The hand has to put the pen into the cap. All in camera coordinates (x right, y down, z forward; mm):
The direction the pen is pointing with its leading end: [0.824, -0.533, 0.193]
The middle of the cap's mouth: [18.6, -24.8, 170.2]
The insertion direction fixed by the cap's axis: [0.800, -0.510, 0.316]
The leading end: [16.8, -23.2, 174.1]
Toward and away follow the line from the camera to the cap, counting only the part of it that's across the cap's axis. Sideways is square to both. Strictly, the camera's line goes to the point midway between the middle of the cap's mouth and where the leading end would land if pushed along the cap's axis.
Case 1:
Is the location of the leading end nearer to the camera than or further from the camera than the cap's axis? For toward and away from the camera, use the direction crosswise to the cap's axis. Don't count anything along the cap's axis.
Further
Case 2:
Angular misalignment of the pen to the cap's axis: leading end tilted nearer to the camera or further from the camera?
Nearer
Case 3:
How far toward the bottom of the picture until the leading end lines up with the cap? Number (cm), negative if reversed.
-0.1
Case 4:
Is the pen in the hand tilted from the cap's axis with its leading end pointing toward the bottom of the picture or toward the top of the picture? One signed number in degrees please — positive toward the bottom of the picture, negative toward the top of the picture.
-0.8
